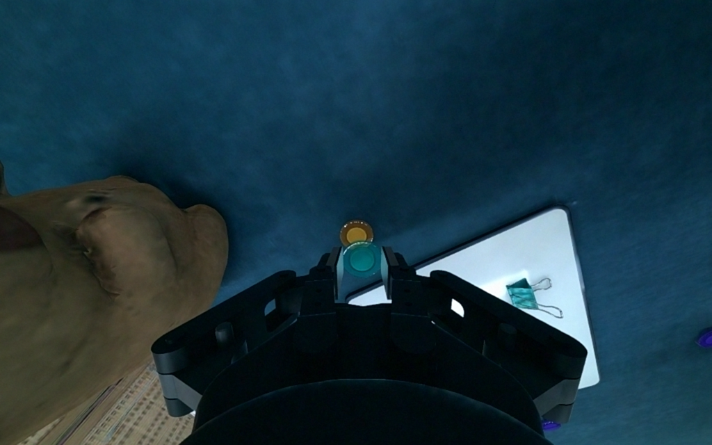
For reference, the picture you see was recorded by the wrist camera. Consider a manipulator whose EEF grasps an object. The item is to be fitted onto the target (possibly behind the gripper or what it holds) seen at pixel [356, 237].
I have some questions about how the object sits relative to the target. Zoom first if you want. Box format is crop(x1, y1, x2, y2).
crop(310, 190, 410, 290)
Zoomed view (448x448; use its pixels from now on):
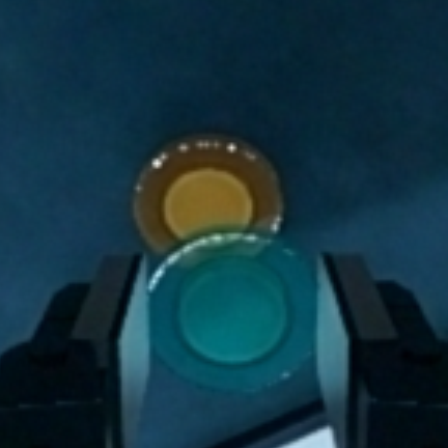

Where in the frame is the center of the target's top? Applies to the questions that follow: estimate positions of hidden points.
x=208, y=211

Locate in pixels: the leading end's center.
x=232, y=300

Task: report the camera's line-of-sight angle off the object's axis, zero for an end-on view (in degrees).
28

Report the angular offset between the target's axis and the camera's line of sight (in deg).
29

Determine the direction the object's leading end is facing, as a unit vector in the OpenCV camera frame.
[0.02, -0.32, 0.95]

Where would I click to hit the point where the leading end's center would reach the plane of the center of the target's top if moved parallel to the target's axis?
x=230, y=210

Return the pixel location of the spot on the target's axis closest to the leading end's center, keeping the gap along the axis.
x=206, y=300

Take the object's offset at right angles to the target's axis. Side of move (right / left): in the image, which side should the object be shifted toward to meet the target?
Left

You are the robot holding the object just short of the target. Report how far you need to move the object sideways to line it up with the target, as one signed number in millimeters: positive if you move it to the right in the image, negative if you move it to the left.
-4.5 mm

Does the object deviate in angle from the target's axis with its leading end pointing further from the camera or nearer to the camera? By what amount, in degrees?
6° further

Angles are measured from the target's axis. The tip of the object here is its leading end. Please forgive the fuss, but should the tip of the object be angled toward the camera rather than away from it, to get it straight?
Yes

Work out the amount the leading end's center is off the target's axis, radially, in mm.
4.5
